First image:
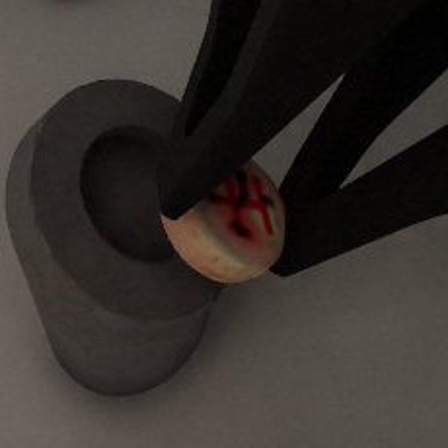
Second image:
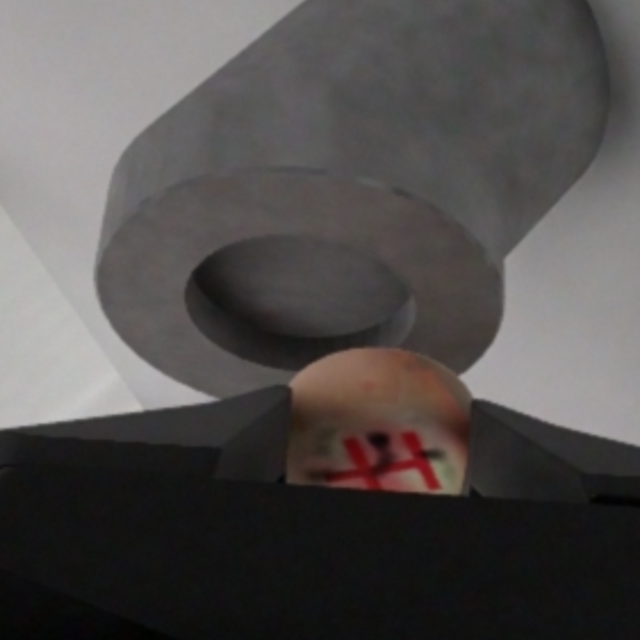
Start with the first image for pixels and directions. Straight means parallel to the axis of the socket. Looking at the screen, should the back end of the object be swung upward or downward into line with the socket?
downward

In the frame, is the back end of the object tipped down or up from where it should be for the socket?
up

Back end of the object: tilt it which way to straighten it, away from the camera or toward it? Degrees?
Toward the camera, 6°

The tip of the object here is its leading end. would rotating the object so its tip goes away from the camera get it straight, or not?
yes

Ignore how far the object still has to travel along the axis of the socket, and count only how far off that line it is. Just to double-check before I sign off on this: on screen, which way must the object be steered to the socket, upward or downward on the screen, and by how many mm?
Upward, 12.2 mm

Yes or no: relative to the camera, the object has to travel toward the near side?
Yes
